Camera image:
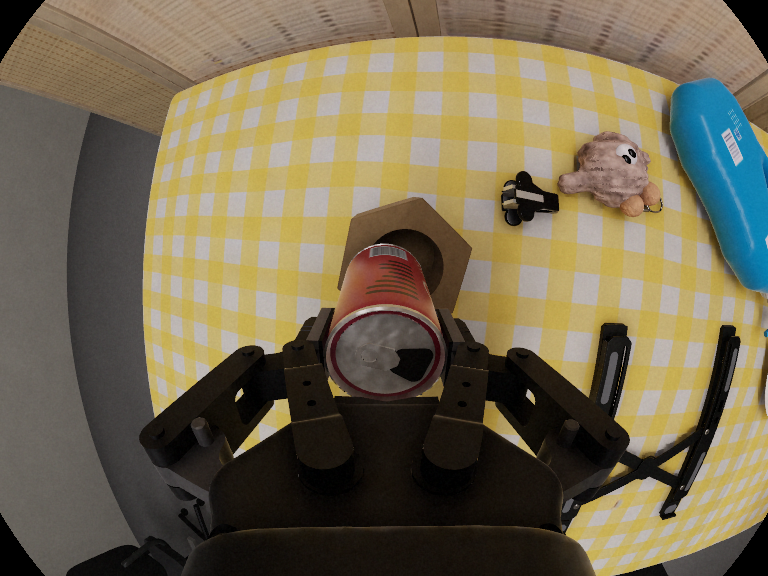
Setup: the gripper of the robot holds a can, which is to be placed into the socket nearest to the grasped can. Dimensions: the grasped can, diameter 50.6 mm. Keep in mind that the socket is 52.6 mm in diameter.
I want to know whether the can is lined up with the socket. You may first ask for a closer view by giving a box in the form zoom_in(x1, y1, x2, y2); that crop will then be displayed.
zoom_in(280, 200, 470, 390)
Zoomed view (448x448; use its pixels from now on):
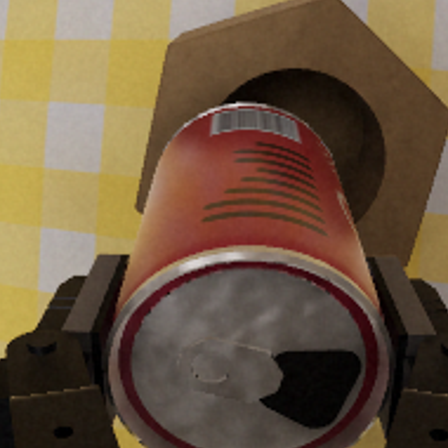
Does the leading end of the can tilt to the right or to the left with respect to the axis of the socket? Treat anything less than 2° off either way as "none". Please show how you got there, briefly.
Leading end at [246, 189]
50 mm back along its center line: [247, 279]
If it were straight, that would be at [249, 255]
The difference has a component of 1.8 px to the left
At about 4.72 px/mm, that's 1.8 / 4.72 = 0.4 mm
Its back end leans asin(0.4 / 50) = 0° that way
So: none
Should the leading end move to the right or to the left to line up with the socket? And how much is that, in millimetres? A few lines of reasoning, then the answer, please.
Leading end at [246, 189], socket at [294, 161]
Gap along the axis ≈ 6.2 mm
Pushed straight in, it lands at [245, 183]
Its miss has a component of 48.5 px to the left
Scale that way ≈ 3.53 px/mm
Offset = 48.5 / 3.53 = 13.7 mm
So: 13.7 mm right
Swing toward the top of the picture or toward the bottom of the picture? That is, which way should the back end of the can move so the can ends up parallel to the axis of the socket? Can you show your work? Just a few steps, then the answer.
Leading end at [246, 189]
50 mm back along its center line: [247, 279]
If it were straight, that would be at [249, 255]
The difference has a component of 25.3 px toward the bottom of the picture
At about 4.36 px/mm, that's 25.3 / 4.36 = 5.8 mm
Its back end leans asin(5.8 / 50) = 7° that way, so its leading end points toward the top of the picture
So: up
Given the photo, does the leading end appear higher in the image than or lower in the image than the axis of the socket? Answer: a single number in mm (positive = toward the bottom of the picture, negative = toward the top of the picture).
+6.4
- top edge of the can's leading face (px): [246, 101]
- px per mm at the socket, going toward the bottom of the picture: 3.4
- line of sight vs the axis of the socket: 15°
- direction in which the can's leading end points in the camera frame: [0.00, -0.41, 0.91]
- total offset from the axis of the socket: 15.2 mm
